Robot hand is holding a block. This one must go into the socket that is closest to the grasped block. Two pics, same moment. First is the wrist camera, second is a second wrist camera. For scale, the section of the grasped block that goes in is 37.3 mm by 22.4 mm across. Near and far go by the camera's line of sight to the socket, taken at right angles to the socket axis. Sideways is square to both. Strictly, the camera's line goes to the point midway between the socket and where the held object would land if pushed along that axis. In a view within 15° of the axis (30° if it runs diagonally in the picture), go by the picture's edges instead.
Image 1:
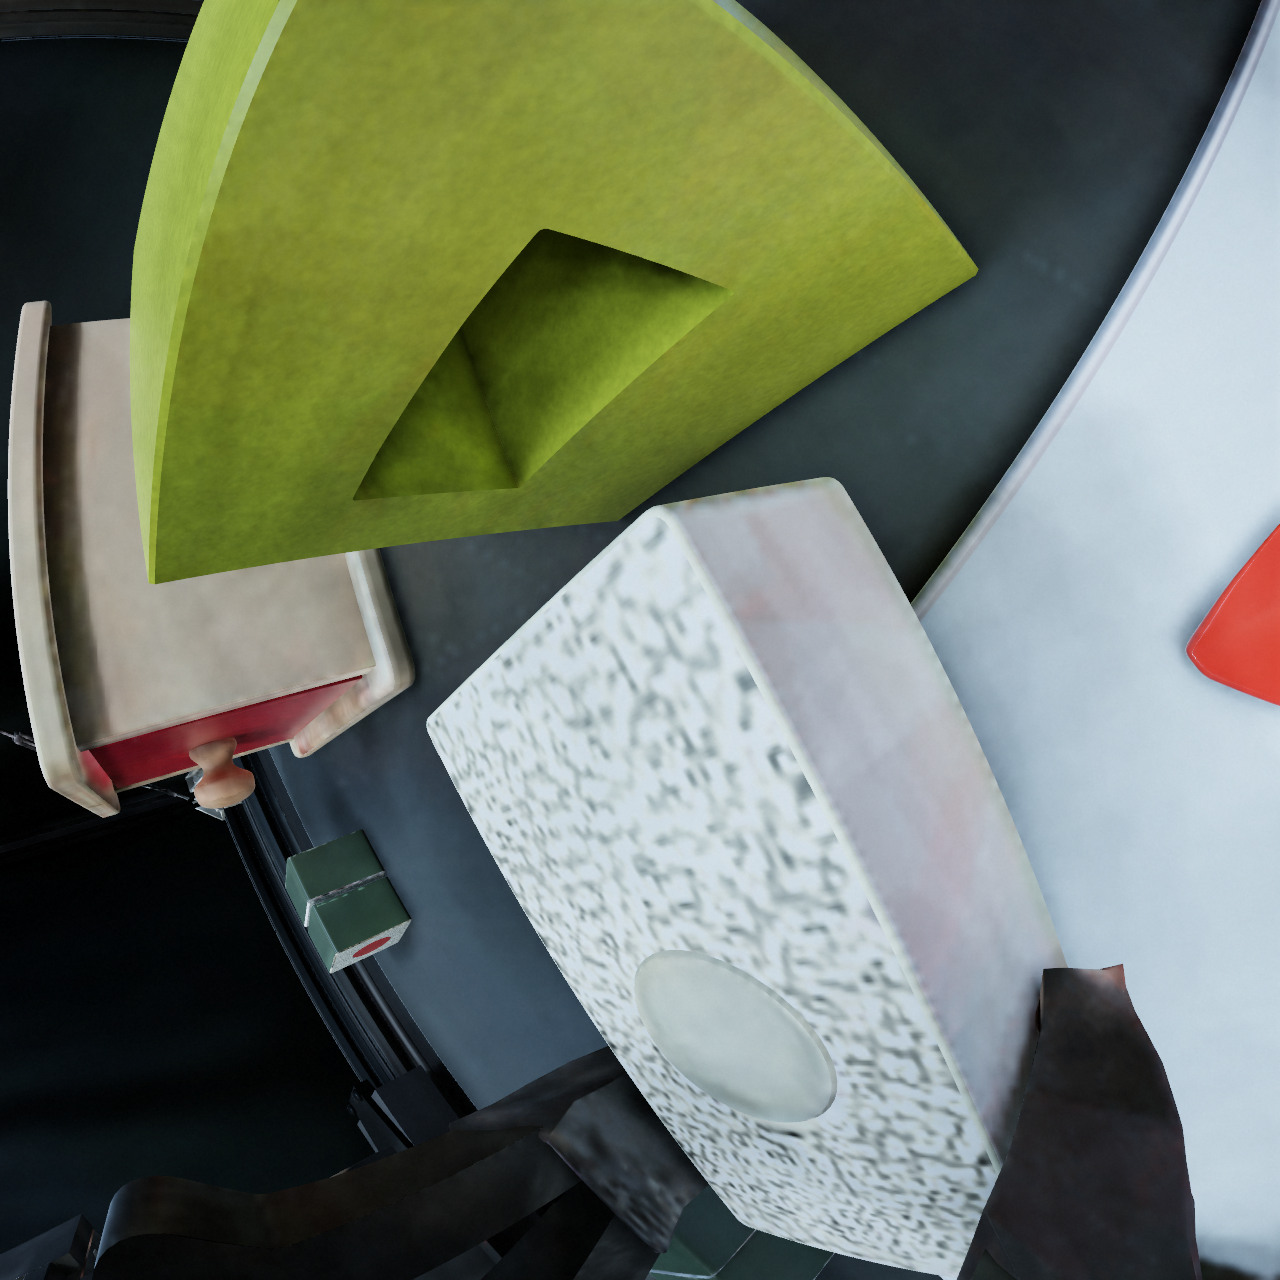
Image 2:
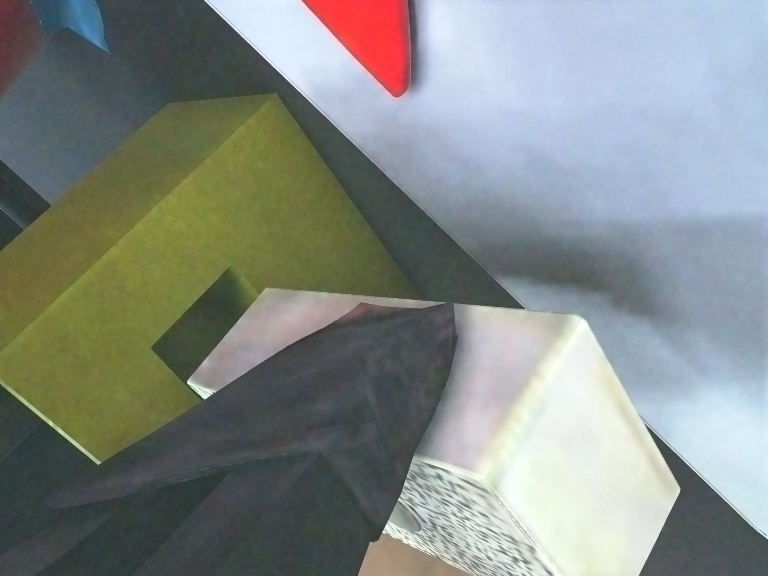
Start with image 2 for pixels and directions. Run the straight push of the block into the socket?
Not yet. Swing the block's tail end 6° down in the image and 4° away from the camera, pivoting on its leading end. Move the block 1.7 mm up in the image and 3.1 mm away from the camera. Then slide it straight in.
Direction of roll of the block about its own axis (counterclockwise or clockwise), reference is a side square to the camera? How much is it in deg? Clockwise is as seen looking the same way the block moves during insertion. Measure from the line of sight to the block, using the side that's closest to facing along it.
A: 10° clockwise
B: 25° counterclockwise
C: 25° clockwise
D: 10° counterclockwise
C
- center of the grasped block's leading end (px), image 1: [607, 605]
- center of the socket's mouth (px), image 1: [524, 394]
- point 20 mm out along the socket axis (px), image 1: [598, 578]
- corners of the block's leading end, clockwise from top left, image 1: [420, 722], [658, 495], [834, 468], [585, 654]
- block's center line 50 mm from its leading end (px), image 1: [872, 1076]
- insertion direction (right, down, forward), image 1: [-0.38, -0.92, 0.10]
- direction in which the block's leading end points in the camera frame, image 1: [-0.48, -0.87, 0.11]
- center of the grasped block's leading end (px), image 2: [290, 396]
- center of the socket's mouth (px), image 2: [249, 366]
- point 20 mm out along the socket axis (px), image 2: [297, 390]
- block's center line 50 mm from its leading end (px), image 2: [477, 448]
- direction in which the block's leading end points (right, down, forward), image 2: [-0.60, -0.03, 0.80]
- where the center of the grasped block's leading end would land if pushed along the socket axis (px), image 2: [233, 368]
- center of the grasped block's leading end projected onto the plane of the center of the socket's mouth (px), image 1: [516, 377]
